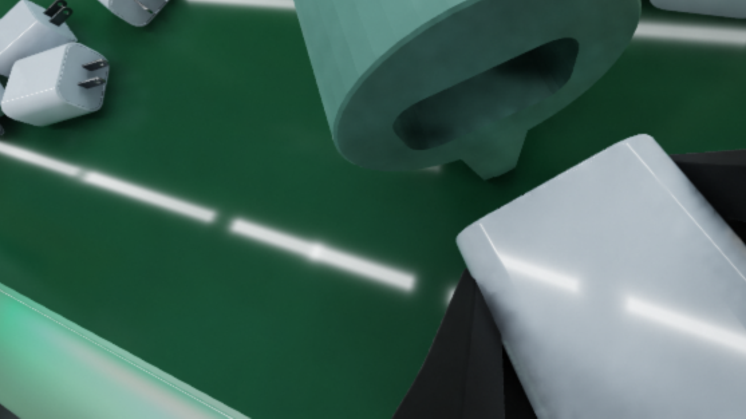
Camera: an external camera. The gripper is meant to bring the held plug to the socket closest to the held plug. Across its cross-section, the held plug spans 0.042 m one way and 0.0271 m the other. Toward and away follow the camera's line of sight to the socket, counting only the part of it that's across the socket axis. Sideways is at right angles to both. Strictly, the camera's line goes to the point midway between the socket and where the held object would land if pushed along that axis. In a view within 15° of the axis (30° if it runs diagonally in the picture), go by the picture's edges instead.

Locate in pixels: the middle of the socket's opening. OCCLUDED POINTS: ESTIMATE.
(486, 102)
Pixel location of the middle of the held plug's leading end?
(549, 194)
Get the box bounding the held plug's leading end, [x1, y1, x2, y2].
[454, 131, 647, 241]
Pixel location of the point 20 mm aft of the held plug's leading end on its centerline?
(610, 290)
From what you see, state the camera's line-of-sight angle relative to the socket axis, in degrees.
67
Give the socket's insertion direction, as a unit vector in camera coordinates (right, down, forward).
[-0.33, -0.85, 0.41]
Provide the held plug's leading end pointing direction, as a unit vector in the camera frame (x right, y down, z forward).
[-0.37, -0.79, 0.49]
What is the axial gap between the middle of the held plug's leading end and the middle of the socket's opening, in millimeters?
24.6
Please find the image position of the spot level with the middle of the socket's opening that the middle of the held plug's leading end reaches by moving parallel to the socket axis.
(498, 98)
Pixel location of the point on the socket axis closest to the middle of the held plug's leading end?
(535, 199)
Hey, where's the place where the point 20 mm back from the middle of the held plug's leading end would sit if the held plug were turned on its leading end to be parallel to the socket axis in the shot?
(601, 293)
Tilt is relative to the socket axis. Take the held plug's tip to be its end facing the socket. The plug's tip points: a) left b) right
a
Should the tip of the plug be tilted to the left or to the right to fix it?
The tip should be tilted to the right.
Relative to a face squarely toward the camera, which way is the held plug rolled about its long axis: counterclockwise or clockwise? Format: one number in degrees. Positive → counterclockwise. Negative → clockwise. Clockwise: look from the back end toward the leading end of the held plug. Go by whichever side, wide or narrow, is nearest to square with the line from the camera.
2
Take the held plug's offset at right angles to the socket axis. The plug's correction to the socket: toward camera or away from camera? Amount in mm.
Toward camera, 1.7 mm.
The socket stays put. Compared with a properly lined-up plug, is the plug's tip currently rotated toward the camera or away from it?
The tip is rotated 4° away from the camera.
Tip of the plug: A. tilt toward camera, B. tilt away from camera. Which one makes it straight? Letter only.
A
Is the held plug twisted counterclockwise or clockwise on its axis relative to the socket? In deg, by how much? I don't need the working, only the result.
11 degrees counterclockwise
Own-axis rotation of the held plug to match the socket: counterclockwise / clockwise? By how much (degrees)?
11 degrees clockwise
